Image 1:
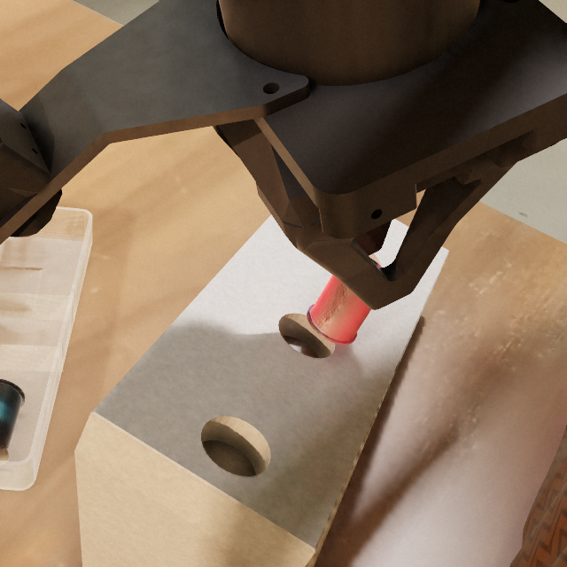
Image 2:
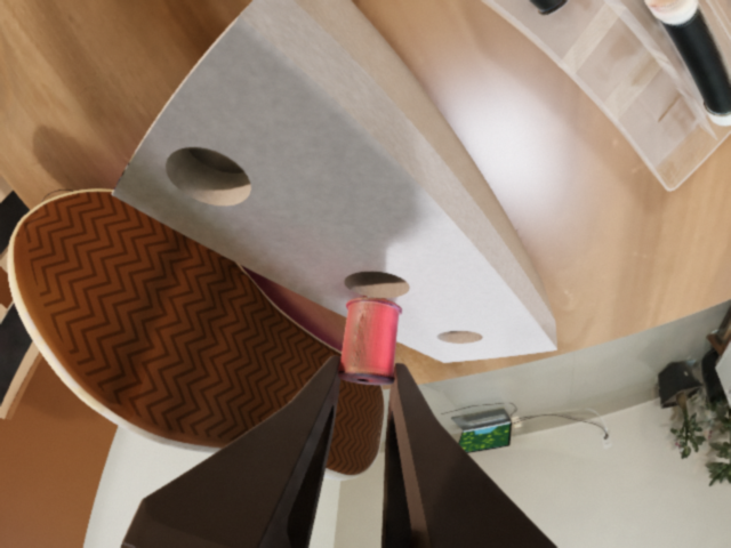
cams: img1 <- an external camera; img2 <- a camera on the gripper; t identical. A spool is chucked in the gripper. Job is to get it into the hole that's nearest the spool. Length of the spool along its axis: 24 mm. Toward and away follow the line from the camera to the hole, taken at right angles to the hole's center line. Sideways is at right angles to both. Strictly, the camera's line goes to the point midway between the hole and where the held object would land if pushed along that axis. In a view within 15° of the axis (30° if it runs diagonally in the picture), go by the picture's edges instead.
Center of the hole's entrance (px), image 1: (307, 335)
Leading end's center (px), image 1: (331, 325)
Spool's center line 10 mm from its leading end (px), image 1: (345, 303)
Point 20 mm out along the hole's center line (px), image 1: (334, 288)
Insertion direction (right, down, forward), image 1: [-0.39, 0.74, 0.55]
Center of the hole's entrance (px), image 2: (376, 285)
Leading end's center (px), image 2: (374, 306)
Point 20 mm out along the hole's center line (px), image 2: (369, 349)
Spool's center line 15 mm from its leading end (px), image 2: (368, 351)
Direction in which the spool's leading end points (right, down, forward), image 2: [0.12, -0.90, 0.42]
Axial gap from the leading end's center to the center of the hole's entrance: 0.0039 m
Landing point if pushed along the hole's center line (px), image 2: (375, 295)
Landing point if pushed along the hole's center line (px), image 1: (326, 334)
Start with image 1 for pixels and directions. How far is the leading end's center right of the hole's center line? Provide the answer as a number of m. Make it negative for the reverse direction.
0.0050
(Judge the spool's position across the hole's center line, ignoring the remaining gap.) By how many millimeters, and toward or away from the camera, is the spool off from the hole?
5.7 mm away from the camera.
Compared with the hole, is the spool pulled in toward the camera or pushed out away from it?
Pushed out
